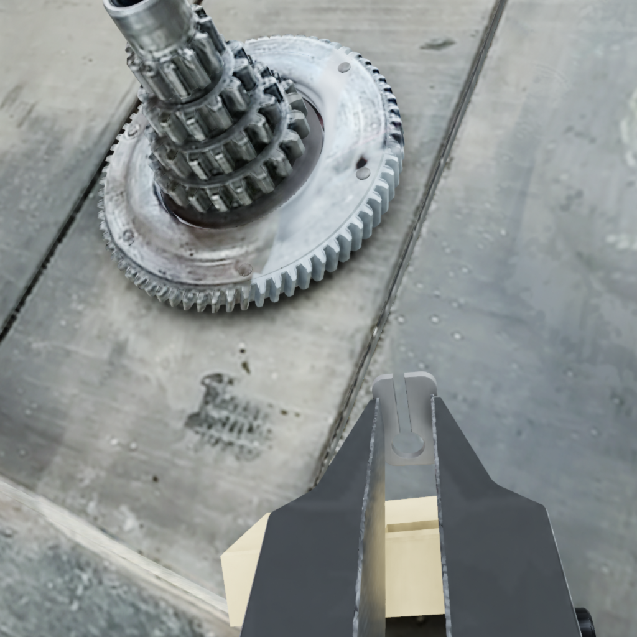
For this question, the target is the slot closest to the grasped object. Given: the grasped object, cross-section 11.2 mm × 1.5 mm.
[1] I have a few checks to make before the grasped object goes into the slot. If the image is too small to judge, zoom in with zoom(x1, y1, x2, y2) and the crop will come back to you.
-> zoom(260, 310, 550, 600)
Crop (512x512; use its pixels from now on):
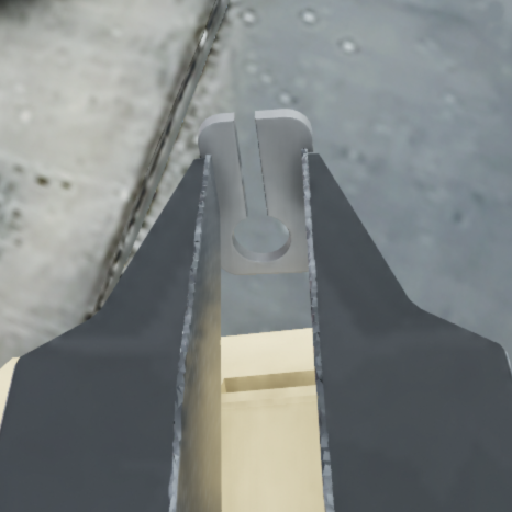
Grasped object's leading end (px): (272, 270)
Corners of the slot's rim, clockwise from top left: (224, 378), (365, 365), (366, 380), (218, 393)
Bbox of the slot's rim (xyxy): [218, 365, 366, 393]
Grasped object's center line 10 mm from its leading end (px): (261, 191)
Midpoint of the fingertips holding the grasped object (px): (259, 162)
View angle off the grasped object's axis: 51 deg
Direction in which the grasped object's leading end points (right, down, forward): [0.17, 0.90, 0.41]
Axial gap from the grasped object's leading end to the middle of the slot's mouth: 11 mm
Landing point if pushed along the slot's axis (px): (289, 378)
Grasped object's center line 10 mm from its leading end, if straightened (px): (256, 175)

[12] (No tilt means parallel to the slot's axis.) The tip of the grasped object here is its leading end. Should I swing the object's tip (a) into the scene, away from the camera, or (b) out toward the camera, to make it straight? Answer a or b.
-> b

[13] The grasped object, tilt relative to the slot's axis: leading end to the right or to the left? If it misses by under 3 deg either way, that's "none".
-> none

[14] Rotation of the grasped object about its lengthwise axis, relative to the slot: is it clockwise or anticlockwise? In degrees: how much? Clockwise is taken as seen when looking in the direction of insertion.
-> 0 deg
